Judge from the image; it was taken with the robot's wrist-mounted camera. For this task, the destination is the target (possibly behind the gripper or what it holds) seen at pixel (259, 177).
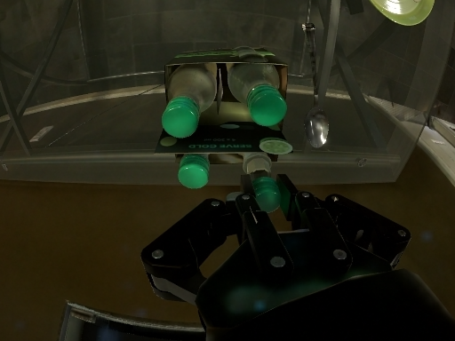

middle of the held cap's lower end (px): [262, 188]
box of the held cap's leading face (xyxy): [247, 176, 277, 199]
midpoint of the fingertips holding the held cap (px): [263, 184]
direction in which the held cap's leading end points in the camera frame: [-0.03, -0.60, 0.80]
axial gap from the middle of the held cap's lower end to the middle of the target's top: 9.0 mm
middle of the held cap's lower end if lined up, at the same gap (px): [261, 184]
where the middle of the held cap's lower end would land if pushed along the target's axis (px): [260, 180]
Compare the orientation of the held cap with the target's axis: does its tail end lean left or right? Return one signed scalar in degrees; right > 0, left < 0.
1
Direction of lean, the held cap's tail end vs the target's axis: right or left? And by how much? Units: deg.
right, 1°
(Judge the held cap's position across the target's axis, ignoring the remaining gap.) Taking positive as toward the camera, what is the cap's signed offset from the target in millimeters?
-4.4 mm
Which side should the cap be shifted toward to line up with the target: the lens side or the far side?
the lens side
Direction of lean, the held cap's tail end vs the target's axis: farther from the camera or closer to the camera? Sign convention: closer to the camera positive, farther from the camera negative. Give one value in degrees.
3
